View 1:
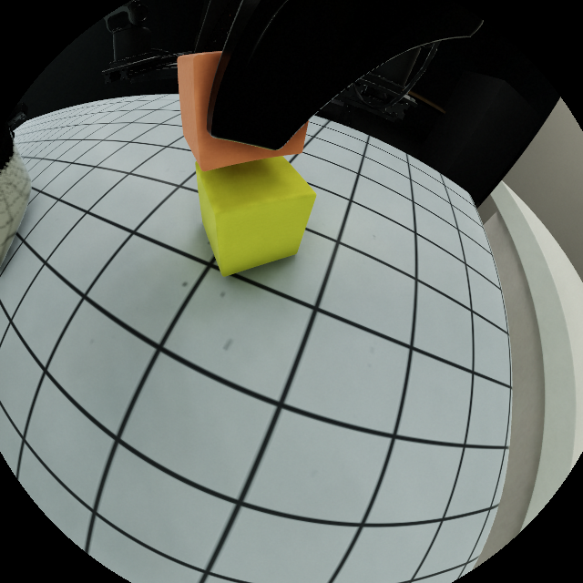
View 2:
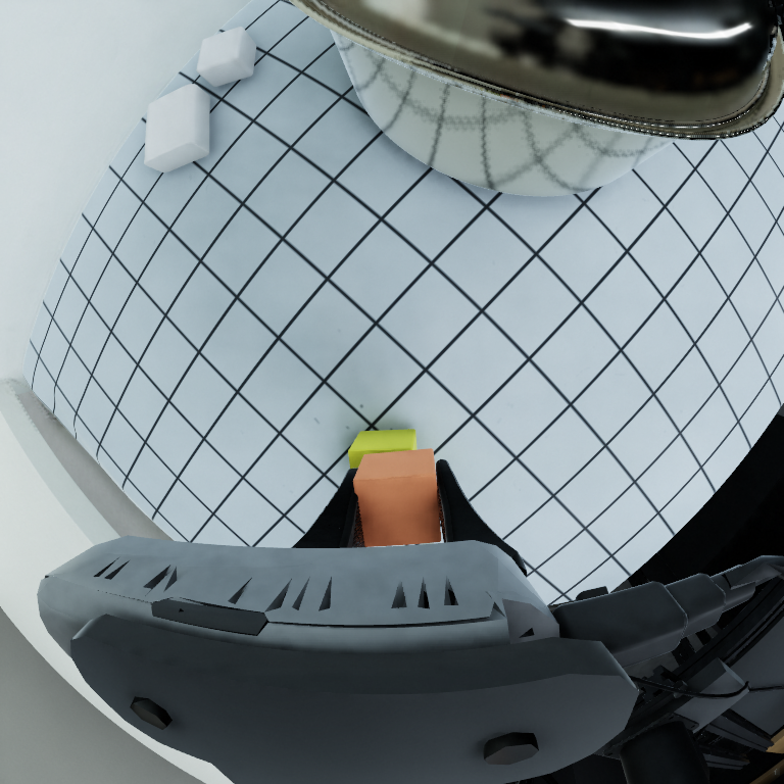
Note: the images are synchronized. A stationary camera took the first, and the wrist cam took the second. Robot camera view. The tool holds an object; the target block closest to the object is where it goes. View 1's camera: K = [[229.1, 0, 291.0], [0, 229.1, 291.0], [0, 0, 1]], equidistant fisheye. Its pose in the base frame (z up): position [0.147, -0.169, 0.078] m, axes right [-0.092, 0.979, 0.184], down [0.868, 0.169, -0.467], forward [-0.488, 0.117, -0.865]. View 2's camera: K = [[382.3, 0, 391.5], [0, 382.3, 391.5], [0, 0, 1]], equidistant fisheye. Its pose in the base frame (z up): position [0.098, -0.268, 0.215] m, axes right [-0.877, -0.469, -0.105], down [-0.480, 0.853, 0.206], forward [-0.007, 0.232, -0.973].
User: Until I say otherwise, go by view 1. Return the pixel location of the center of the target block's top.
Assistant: (251, 173)
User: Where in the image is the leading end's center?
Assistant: (237, 141)
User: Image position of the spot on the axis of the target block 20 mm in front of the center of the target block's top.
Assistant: (257, 120)
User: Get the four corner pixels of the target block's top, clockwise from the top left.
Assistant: (194, 159), (276, 147), (319, 194), (215, 215)
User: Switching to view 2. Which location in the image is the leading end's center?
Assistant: (401, 482)
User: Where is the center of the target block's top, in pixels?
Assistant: (382, 480)
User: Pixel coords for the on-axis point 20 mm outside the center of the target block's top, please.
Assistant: (377, 497)
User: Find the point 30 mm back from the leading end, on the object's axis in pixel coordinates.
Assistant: (398, 509)
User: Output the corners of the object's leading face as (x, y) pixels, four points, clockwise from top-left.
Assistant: (363, 453), (433, 447), (438, 508), (372, 513)
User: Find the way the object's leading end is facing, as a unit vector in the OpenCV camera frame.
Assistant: [0.07, -0.17, 0.98]
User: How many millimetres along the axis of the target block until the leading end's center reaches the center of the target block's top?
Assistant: 8 mm
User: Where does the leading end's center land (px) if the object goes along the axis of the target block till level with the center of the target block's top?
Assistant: (402, 475)
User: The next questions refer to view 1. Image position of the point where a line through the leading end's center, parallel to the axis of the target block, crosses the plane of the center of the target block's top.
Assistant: (236, 159)
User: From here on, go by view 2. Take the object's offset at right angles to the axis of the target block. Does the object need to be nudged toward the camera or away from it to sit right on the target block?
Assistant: Away from it
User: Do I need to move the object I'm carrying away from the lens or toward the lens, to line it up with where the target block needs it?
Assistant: I need to move it away from the lens.
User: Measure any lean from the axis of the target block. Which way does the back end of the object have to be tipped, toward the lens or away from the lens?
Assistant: Away from the lens
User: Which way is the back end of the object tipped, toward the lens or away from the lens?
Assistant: Toward the lens
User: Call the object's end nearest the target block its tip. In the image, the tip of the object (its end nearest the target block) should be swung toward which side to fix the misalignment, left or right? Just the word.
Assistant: right
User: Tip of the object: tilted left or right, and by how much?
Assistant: Left by 2°
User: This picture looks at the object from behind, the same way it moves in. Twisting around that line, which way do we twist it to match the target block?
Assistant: Clockwise.
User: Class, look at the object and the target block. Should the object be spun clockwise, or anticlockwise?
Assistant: clockwise
